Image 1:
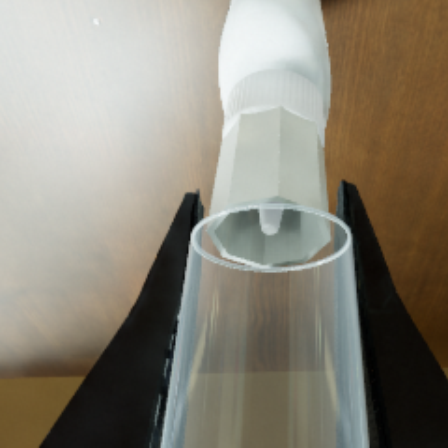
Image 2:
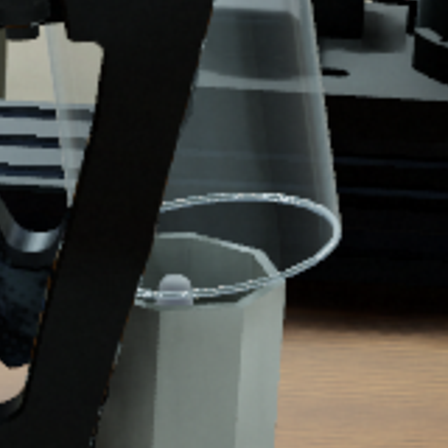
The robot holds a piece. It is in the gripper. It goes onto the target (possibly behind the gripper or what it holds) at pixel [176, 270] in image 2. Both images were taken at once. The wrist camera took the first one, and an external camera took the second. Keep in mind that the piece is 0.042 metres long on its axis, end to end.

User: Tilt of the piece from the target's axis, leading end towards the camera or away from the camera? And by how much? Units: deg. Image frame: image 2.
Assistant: 0°
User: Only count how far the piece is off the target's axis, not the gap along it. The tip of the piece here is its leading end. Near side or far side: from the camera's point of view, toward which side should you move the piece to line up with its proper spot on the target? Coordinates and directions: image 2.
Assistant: Far side
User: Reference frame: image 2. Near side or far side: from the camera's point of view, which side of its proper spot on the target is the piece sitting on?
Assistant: Near side
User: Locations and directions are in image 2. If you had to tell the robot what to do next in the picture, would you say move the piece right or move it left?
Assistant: I'd say move it left.
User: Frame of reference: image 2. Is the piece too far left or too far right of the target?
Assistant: right
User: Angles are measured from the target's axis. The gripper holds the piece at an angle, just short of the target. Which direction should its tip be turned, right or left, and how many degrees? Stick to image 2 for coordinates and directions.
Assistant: Left, 10 degrees
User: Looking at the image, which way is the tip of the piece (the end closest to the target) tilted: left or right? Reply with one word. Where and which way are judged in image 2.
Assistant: right
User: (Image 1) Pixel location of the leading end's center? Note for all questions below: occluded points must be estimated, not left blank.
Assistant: (272, 240)
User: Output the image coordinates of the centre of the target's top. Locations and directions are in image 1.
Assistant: (269, 235)
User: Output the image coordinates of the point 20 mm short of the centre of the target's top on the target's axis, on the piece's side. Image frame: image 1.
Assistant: (265, 338)
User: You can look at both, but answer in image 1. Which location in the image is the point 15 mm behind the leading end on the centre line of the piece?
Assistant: (269, 325)
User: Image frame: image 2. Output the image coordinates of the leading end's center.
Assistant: (209, 246)
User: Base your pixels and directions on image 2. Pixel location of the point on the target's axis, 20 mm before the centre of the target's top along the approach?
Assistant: (185, 108)
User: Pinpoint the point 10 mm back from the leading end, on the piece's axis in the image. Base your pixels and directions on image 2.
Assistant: (198, 166)
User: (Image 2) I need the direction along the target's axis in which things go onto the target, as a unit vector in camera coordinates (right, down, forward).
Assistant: [-0.06, 0.93, 0.37]
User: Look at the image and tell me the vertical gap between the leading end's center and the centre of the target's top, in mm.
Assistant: 3.5
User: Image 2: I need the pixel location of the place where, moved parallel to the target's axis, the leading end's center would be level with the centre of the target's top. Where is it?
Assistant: (207, 274)
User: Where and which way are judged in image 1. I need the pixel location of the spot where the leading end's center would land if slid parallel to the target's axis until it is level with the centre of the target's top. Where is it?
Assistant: (272, 224)
